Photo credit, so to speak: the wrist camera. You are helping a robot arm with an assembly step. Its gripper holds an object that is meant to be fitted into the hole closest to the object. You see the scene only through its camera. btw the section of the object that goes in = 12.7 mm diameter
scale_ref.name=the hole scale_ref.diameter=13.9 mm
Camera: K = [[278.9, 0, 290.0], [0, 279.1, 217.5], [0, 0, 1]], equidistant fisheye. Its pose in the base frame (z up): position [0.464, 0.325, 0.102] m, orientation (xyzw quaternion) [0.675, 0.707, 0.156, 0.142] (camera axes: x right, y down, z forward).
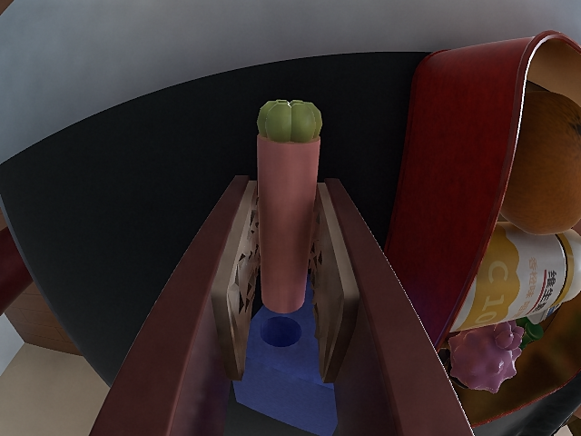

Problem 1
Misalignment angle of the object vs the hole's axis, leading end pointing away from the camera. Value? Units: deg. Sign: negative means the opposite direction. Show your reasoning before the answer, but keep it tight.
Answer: If it were straight, the object would be seen about 49° from end-on
It's seen about 43° from end-on
Its rear end leans 49 - 43 = 6° towards the camera, so its leading end points away from the camera
Answer: 6
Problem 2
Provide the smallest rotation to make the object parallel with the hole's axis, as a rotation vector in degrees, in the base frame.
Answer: [0, -6, -1]
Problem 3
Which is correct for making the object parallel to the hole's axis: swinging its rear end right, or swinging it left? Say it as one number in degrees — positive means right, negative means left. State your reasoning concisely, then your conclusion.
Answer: Leading end at (283, 300)
50 mm back along its center line: (289, 126)
If it were straight, that would be at (291, 123)
The difference has a component of 1.9 px left
At about 4.68 px/mm, that's 1.9 / 4.68 = 0.4 mm
Its rear end leans asin(0.4 / 50) = 0° that way
Answer: 0
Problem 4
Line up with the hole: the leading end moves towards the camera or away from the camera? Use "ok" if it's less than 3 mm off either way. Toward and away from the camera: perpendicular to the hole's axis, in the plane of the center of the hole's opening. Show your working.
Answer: Leading end at (283, 300), hole at (280, 330)
Gap along the axis ≈ 14.0 mm
Pushed straight in, it lands at (281, 332)
Its miss has a component of 1.1 px towards the camera
Scale that way ≈ 2.2 px/mm
Offset = 1.1 / 2.2 = 0.5 mm
Answer: ok
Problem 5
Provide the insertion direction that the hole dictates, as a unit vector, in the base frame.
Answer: [1.00, 0.00, 0.00]
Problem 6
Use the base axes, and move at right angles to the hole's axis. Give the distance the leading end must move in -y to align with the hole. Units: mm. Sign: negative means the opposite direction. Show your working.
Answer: Move right ≈ -0.4 mm, along [0.00, 1.00, 0.01]
Move away from the camera ≈ 0.5 mm, along [0.00, 0.01, -1.00]
y: -0.4 × 1.0 + 0.5 × 0.01 = -0.4 mm
Answer: 0.4
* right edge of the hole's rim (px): (302, 331)
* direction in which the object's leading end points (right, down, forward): [-0.04, 0.86, 0.50]
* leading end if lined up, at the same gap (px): (281, 299)
